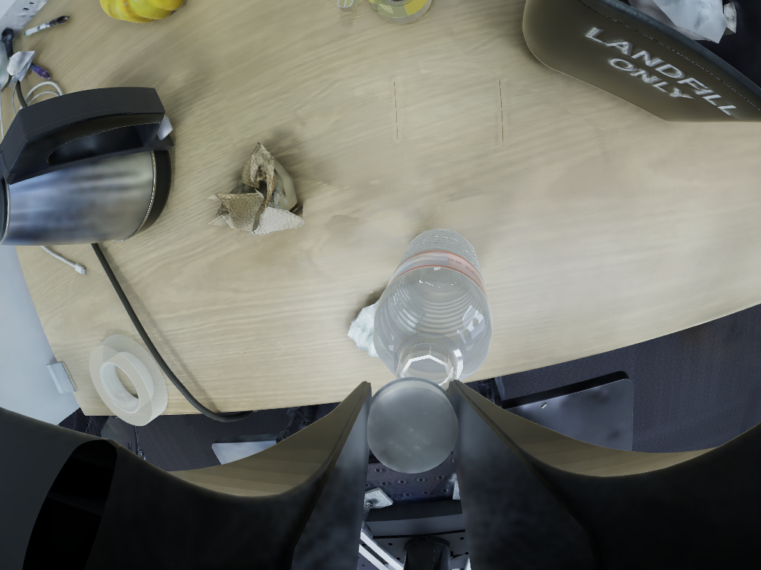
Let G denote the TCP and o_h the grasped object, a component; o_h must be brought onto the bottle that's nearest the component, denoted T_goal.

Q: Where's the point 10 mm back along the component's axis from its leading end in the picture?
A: (412, 430)

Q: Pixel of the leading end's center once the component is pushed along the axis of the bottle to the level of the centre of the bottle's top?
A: (421, 361)

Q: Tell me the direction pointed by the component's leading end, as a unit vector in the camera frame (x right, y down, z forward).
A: [0.03, 0.07, 1.00]

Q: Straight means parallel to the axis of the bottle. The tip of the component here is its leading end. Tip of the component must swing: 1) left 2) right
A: 2

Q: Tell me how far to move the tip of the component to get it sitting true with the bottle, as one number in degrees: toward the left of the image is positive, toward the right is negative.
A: -6°

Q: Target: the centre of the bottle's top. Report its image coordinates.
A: (426, 377)

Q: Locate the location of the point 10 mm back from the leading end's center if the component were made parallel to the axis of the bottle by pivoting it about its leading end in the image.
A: (407, 441)

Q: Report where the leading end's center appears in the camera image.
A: (410, 421)

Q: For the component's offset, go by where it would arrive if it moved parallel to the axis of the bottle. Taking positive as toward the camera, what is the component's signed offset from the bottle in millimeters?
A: +7.4 mm

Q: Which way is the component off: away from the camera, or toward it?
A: toward

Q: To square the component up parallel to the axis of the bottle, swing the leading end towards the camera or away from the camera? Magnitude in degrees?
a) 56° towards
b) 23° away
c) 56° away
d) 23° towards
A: d

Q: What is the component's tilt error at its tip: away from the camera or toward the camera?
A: The tip is off by 23° away from the camera.
